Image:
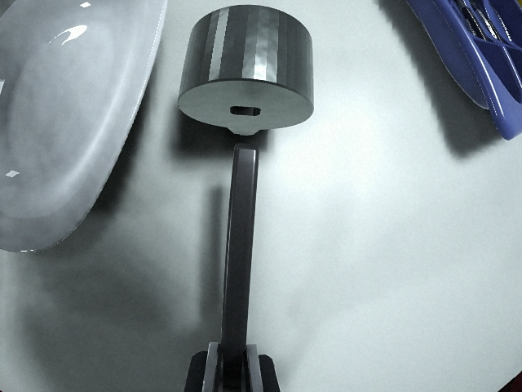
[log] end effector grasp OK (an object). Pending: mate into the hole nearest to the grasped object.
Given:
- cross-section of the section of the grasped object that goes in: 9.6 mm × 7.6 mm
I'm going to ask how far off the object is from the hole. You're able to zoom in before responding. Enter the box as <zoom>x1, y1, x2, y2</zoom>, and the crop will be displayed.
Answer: <zoom>150, 70, 320, 240</zoom>
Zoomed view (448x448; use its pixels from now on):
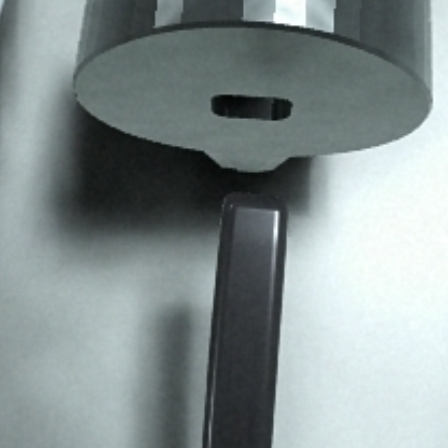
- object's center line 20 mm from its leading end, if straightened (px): (248, 341)
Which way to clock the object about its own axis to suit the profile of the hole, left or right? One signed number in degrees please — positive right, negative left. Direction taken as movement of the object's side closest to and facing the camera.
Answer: 1
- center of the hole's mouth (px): (251, 108)
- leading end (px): (257, 194)
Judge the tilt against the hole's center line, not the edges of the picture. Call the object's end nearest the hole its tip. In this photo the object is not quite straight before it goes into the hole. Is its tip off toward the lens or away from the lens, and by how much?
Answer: Toward the lens, 5°
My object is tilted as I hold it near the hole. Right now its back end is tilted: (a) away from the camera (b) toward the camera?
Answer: a
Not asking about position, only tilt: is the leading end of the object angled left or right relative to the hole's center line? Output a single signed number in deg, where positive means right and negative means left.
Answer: 1
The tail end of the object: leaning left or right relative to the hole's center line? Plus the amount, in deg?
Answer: 1° left
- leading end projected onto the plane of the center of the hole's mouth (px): (263, 104)
